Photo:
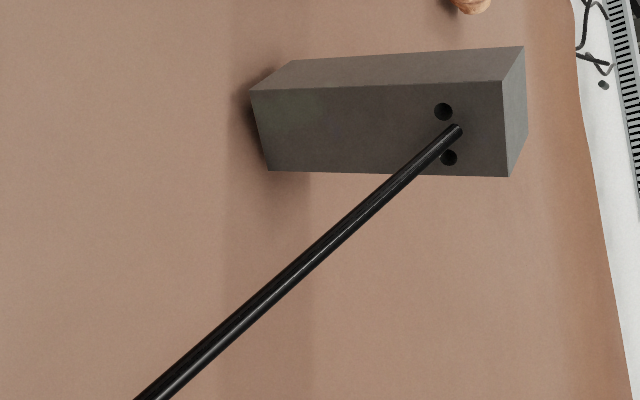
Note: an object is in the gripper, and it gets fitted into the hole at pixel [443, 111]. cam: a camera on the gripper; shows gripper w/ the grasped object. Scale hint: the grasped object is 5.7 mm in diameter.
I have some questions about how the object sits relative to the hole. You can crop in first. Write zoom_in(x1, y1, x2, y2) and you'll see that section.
zoom_in(420, 90, 520, 190)
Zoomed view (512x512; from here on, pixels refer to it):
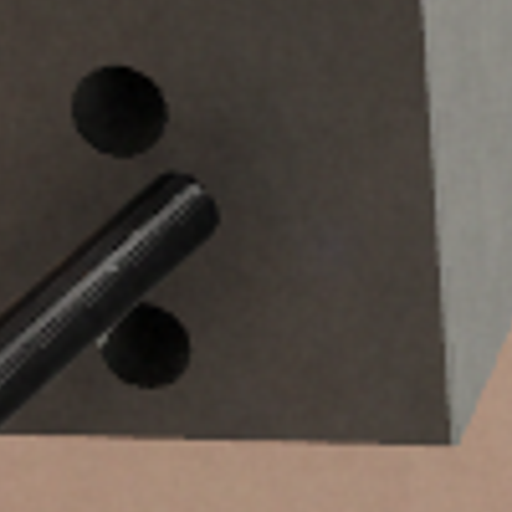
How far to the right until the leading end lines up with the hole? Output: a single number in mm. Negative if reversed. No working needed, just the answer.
-6.4
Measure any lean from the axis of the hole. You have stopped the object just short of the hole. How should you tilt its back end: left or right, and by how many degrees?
Right, 14°
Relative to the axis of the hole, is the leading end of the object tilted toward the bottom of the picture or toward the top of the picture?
Up
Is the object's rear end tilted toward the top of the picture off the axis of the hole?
No
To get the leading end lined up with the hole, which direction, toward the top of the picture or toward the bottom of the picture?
Up
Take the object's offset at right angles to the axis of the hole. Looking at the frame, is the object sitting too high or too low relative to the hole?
Too low
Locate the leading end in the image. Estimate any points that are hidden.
(182, 208)
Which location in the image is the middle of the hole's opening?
(119, 111)
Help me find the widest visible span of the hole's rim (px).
98
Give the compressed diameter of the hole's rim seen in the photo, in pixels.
89
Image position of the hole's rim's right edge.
(167, 120)
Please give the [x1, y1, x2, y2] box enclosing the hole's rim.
[71, 65, 167, 157]
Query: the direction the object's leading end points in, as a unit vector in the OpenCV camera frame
[0.63, -0.51, 0.58]
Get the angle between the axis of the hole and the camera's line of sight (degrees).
27
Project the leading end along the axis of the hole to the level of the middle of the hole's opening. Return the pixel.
(200, 181)
